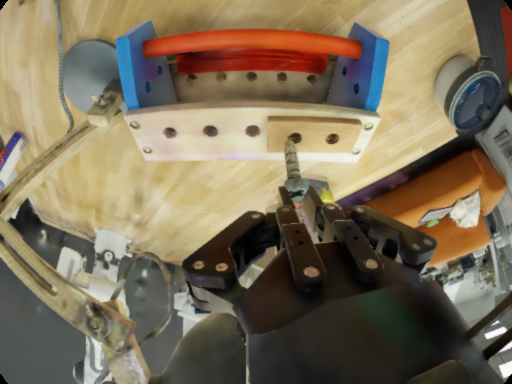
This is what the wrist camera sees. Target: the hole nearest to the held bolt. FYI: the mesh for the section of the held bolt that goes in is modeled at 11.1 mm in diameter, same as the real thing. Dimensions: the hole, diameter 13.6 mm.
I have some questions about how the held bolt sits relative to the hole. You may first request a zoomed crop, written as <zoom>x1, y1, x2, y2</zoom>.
<zoom>230, 110, 330, 210</zoom>
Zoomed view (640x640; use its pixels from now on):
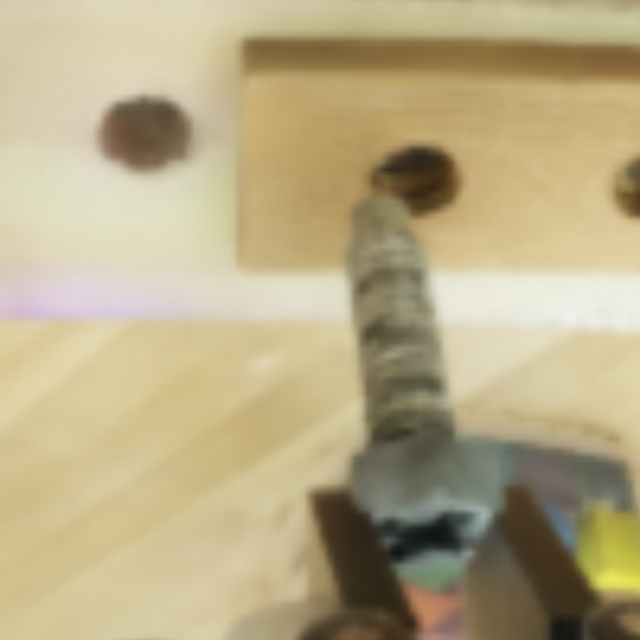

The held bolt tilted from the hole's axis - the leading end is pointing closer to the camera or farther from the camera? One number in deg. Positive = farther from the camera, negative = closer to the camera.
-5

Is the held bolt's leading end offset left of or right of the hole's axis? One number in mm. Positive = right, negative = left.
-6.0

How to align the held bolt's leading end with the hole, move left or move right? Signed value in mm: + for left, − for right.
-6.0

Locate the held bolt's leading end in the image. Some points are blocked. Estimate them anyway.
(378, 211)

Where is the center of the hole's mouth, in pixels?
(415, 183)

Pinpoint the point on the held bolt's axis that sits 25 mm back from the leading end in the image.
(400, 359)

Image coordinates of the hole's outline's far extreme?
(420, 215)

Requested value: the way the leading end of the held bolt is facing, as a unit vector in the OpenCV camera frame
[-0.03, -0.89, 0.45]

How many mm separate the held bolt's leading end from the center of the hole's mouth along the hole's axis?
5.6 mm

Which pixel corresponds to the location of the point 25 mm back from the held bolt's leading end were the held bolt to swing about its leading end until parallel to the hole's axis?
(398, 349)

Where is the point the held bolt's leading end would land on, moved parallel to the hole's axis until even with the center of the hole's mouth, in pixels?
(374, 184)
